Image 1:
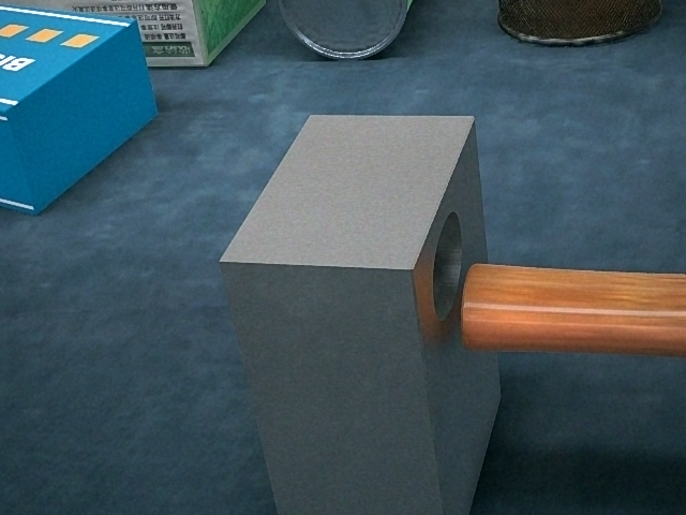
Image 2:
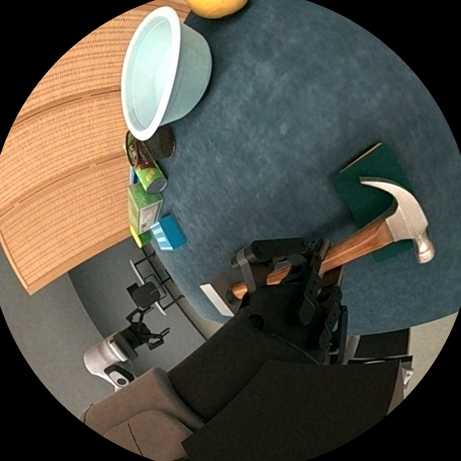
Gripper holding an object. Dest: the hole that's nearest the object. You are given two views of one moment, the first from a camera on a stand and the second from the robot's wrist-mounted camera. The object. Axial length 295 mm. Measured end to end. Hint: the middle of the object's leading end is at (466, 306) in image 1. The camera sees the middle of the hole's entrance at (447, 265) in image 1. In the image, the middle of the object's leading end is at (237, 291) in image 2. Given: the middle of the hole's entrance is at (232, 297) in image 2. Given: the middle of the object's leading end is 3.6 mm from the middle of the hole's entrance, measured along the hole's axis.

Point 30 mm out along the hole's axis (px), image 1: (560, 270)
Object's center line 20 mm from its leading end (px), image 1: (540, 309)
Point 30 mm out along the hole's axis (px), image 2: (241, 296)
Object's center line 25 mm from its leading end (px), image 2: (245, 289)
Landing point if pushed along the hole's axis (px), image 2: (236, 292)
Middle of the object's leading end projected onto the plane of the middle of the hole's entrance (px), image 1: (453, 306)
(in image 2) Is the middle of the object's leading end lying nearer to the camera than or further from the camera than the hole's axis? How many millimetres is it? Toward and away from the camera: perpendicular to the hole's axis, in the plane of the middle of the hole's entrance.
11 mm further
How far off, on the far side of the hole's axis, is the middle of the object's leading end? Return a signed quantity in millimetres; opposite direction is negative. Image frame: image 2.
11
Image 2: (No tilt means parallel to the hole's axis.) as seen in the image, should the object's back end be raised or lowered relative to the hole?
it should be lowered.
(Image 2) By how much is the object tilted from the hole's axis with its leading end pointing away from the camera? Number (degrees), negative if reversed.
0.9
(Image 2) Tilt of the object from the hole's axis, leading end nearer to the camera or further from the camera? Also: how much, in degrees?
0.9° further
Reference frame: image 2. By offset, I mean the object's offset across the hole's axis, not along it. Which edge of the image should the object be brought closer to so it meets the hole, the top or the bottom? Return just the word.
bottom
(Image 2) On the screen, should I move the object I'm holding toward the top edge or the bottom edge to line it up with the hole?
bottom
